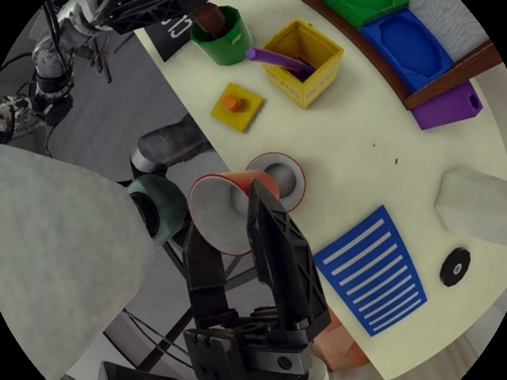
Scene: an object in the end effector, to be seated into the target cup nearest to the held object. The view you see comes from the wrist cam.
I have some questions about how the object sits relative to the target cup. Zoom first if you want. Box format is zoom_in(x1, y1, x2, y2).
zoom_in(170, 120, 310, 260)
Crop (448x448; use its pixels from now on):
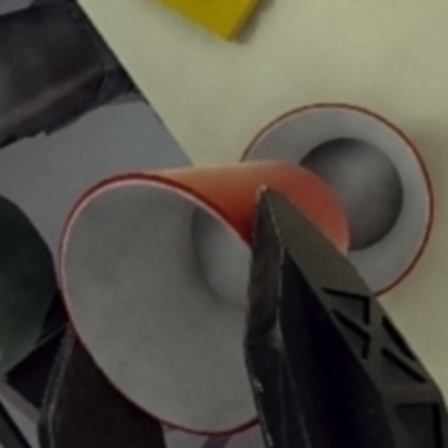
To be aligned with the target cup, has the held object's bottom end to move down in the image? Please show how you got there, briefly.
Leading end at (282, 229), target cup at (329, 207)
Gap along the axis ≈ 9.6 mm
Pushed straight in, it lands at (290, 224)
Its miss has a component of 18.1 px down in the image
Scale that way ≈ 3.8 px/mm
Offset = 18.1 / 3.8 = 4.8 mm
Final answer: no
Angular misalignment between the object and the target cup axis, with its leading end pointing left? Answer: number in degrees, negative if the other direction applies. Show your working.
Leading end at (282, 229)
50 mm back along its center line: (160, 315)
If it were straight, that would be at (218, 269)
The difference has a component of 65.0 px left
At about 5.25 px/mm, that's 65.0 / 5.25 = 12.4 mm
Its rear end leans asin(12.4 / 50) = 14° that way, so its leading end points right
Final answer: -14
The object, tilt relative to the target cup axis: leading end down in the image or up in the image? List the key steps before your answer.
Leading end at (282, 229)
50 mm back along its center line: (160, 315)
If it were straight, that would be at (218, 269)
The difference has a component of 54.6 px down in the image
At about 5.45 px/mm, that's 54.6 / 5.45 = 10.0 mm
Its rear end leans asin(10.0 / 50) = 12° that way, so its leading end points up in the image
Final answer: up
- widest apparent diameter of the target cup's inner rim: 193 px
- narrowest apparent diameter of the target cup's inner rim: 188 px
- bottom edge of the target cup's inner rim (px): (327, 301)
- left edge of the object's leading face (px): (221, 221)
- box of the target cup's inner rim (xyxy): [236, 109, 426, 301]
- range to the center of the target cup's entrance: 16.1 cm
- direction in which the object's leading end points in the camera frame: [0.47, -0.31, 0.83]
